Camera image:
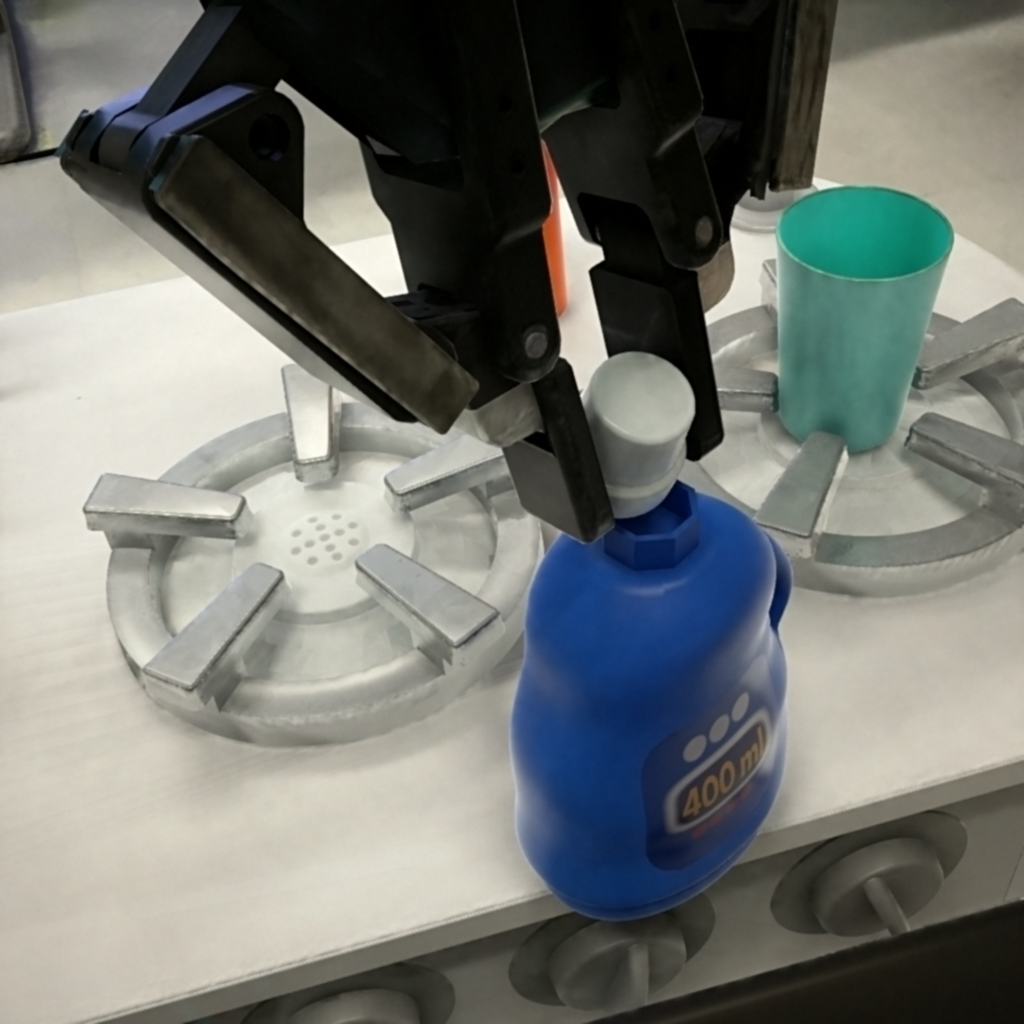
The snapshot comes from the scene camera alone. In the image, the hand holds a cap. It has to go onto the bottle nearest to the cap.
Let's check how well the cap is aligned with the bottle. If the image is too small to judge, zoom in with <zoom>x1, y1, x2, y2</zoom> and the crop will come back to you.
<zoom>470, 240, 780, 550</zoom>
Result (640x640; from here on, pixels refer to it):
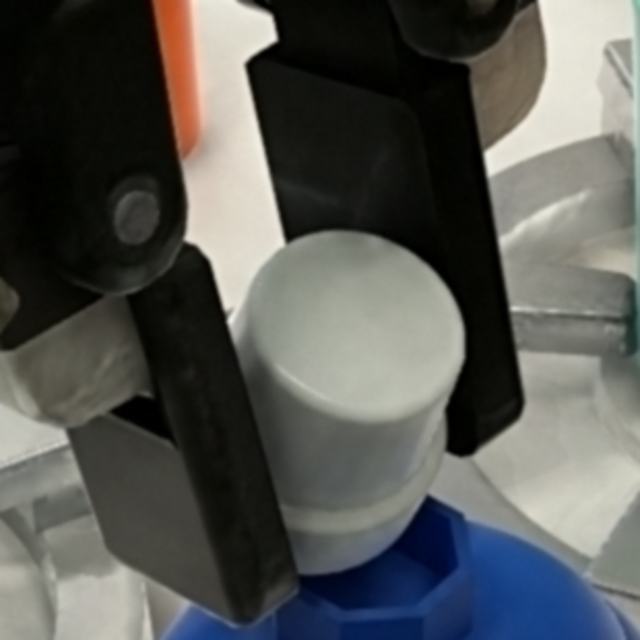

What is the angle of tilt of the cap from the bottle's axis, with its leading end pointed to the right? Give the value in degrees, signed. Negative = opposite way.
-16

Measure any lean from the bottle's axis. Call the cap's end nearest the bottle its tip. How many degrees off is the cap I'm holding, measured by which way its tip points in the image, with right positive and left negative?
-16°

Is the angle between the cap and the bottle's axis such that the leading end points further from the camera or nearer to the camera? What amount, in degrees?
17° further

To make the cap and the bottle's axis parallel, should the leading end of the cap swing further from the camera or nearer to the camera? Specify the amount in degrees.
17° nearer

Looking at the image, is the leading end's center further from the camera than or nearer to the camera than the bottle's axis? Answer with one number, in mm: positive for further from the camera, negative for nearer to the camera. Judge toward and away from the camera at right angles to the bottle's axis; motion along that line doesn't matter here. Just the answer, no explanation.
4

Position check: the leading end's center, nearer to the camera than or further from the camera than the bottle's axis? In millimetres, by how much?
4 mm further
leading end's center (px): [290, 456]
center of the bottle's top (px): [370, 548]
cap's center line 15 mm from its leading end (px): [333, 372]
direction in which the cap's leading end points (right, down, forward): [-0.19, 0.46, 0.87]
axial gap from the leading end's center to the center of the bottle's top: 8 mm
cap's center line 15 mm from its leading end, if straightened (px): [287, 331]
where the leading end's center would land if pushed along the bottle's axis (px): [291, 516]
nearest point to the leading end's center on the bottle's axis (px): [370, 487]
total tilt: 23°
